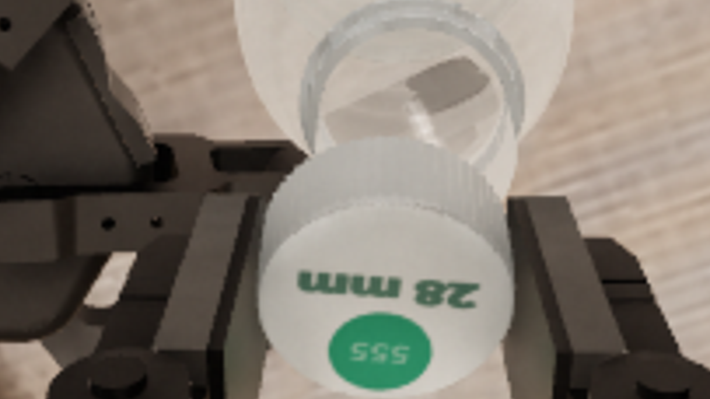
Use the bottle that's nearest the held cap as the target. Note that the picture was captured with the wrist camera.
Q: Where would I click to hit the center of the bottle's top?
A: (415, 157)
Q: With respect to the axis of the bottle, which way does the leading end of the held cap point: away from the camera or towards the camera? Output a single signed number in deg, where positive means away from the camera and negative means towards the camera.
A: -7
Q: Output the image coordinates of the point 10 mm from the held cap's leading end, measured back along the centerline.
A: (386, 290)
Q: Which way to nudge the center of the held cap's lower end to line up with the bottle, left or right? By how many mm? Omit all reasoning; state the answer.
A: Right, 4.4 mm
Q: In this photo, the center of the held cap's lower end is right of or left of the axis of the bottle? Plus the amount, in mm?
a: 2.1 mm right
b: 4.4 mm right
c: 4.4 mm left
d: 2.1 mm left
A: c
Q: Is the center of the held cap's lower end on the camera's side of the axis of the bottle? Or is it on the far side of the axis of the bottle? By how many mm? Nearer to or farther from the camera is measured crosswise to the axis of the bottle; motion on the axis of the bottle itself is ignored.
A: Far side, 7.6 mm
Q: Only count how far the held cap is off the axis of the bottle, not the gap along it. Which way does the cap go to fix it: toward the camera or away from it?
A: Toward the camera, 7.6 mm.
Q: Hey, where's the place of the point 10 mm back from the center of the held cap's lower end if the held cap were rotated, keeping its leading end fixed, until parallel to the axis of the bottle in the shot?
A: (385, 282)
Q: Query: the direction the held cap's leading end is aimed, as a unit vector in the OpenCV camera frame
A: [0.00, -0.53, 0.85]
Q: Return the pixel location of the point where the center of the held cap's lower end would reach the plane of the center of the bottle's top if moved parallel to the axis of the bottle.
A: (384, 210)
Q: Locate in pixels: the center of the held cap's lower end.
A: (385, 239)
